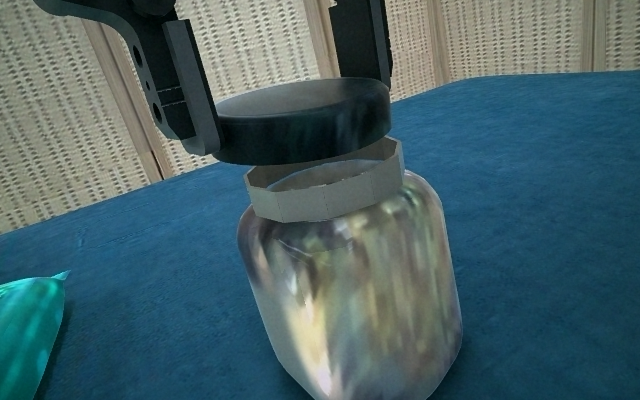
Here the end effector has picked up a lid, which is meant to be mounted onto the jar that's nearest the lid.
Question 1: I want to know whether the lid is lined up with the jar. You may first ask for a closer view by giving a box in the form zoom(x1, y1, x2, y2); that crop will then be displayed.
zoom(80, 0, 430, 350)
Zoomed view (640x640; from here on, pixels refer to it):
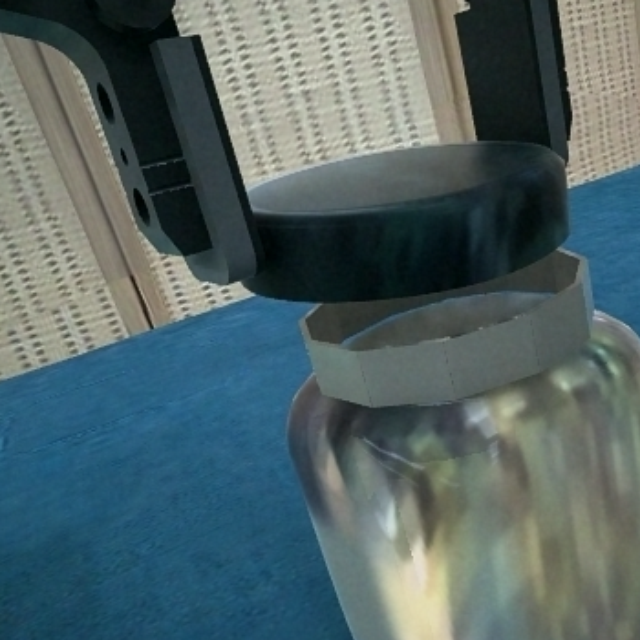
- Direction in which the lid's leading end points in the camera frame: [0.15, 0.89, 0.42]
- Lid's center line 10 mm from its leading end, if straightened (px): [391, 196]
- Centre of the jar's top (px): [440, 289]
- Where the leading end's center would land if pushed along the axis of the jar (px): [415, 295]
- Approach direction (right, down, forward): [0.22, 0.90, 0.37]
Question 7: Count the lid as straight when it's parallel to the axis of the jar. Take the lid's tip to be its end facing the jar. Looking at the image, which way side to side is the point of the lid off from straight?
Left
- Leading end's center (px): [403, 244]
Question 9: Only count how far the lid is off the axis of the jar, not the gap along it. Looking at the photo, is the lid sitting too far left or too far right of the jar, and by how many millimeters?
Too far left, 5.3 mm
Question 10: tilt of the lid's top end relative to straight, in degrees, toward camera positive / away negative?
+3°
